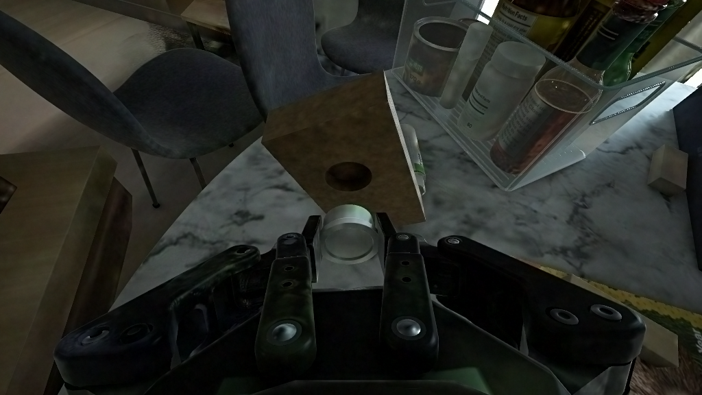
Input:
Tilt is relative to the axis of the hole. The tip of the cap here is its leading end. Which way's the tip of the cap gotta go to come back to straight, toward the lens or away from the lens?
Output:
Toward
